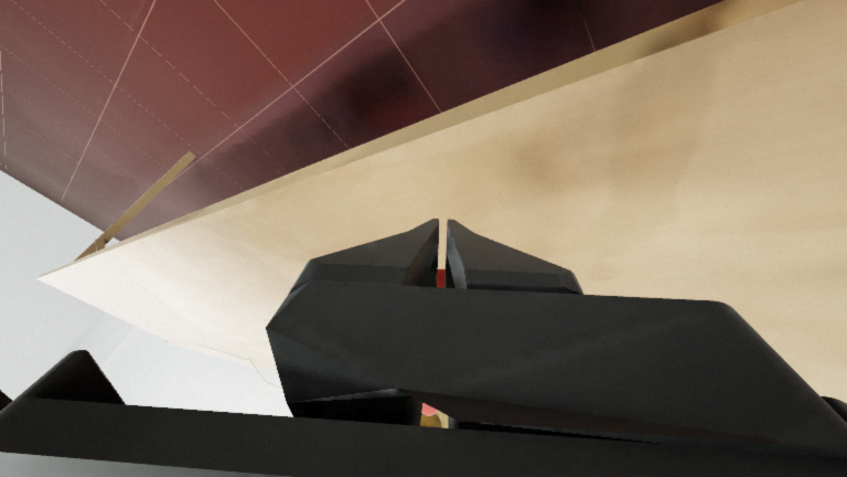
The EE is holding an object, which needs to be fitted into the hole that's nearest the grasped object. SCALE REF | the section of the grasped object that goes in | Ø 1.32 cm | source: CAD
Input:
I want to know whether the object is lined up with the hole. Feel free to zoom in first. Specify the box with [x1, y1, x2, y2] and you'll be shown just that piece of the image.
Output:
[350, 357, 470, 477]
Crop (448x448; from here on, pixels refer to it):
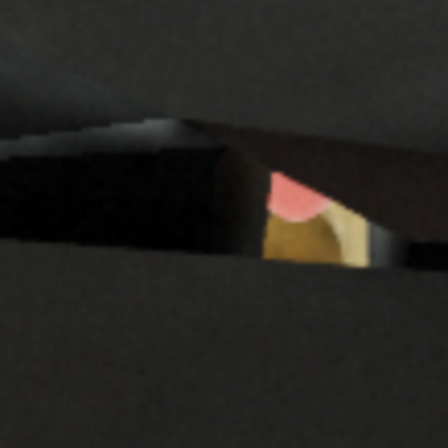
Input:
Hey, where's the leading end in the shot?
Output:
[296, 183]
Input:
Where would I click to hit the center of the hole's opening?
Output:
[300, 247]
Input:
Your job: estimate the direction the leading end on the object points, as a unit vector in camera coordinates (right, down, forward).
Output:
[-0.04, 0.78, 0.62]
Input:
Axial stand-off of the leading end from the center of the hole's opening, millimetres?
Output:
Can't tell exactly from nearly end-on: probably 13 to 39 mm. A side view would settle it.
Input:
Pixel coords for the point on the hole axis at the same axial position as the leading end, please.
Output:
[308, 221]
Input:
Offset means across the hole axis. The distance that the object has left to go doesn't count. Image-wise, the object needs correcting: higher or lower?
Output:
Lower
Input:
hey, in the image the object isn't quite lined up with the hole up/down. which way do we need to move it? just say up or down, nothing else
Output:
down
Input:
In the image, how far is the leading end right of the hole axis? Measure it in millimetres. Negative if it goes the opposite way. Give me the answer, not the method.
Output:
-1.7
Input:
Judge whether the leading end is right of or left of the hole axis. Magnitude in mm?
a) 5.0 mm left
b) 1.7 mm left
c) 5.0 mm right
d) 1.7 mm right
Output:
b
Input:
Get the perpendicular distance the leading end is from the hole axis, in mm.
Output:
5.4
